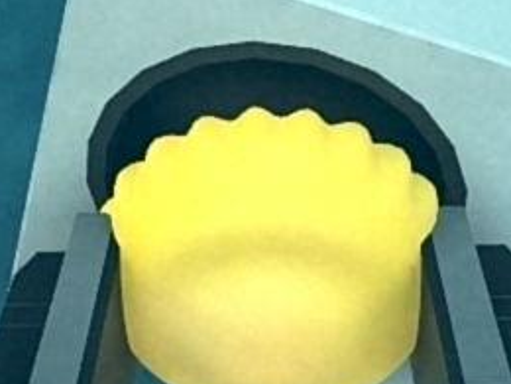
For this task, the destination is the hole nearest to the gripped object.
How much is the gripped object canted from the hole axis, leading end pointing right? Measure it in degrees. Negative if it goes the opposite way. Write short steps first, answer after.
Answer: Leading end at (272, 225)
20 mm back along its center line: (272, 340)
If it were straight, that would be at (251, 339)
The difference has a component of 20.9 px right
At about 8.05 px/mm, that's 20.9 / 8.05 = 2.6 mm
Its rear end leans asin(2.6 / 20) = 7° that way, so its leading end points left
Final answer: -7
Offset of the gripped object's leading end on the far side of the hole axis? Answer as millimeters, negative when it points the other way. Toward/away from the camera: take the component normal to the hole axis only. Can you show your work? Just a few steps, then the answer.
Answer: Leading end at (272, 225), hole at (273, 196)
Gap along the axis ≈ 3.5 mm
Pushed straight in, it lands at (275, 207)
Its miss has a component of 9.9 px farther from the camera
Scale that way ≈ 5.13 px/mm
Offset = 9.9 / 5.13 = 1.9 mm
Final answer: +1.9
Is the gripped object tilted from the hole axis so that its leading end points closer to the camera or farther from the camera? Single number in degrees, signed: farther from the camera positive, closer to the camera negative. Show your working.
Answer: Leading end at (272, 225)
20 mm back along its center line: (272, 340)
If it were straight, that would be at (251, 339)
The difference has a component of 2.0 px closer to the camera
At about 5.12 px/mm, that's 2.0 / 5.12 = 0.4 mm
Its rear end leans asin(0.4 / 20) = 1° that way, so its leading end points farther from the camera
Final answer: +1
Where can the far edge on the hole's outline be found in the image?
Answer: (252, 307)
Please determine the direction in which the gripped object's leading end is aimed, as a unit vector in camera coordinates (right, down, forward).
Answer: [0.00, -0.64, 0.76]
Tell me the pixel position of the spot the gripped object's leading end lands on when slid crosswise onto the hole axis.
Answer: (269, 214)
